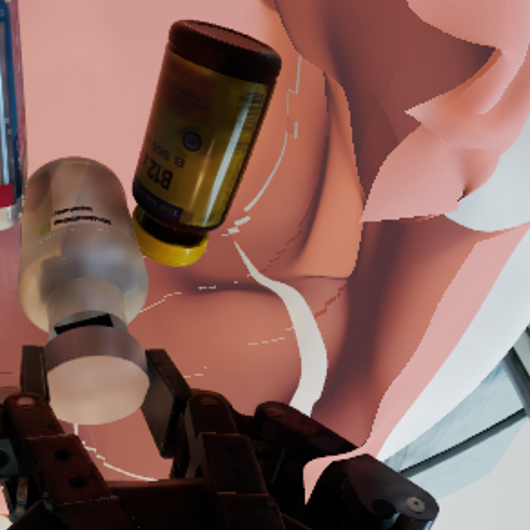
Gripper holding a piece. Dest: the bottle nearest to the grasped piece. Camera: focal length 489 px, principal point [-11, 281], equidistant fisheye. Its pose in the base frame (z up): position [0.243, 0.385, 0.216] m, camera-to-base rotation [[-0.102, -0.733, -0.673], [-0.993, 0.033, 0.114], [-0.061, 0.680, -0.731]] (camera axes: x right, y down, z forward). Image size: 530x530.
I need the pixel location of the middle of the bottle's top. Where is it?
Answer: [88, 338]

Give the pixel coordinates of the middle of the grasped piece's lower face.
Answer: [91, 364]

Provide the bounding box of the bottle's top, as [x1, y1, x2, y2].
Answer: [48, 310, 128, 363]

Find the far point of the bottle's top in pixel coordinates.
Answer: [91, 362]

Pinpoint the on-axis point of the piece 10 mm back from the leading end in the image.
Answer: [93, 386]

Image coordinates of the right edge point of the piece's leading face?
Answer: [145, 358]

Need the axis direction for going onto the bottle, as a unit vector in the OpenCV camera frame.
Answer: [0.06, -0.68, 0.73]

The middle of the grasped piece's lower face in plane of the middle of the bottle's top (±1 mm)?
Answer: no

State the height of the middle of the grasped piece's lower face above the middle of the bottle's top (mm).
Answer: 13.9 mm

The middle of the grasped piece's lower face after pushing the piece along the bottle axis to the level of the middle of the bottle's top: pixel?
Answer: [88, 334]

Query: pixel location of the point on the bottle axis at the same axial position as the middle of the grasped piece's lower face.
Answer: [91, 367]

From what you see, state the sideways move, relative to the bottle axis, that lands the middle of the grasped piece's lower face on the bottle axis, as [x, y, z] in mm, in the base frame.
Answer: [-1.9, -0.1, 0.0]

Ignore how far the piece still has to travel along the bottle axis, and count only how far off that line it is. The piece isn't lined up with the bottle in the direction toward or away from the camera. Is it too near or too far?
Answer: Too near

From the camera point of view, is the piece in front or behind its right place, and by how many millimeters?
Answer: In front, 1.9 mm

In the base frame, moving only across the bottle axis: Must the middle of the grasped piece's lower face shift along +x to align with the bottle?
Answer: no

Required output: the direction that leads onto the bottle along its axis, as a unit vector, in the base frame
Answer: [0.00, 0.00, -1.00]

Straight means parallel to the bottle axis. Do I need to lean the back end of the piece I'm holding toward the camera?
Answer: No.
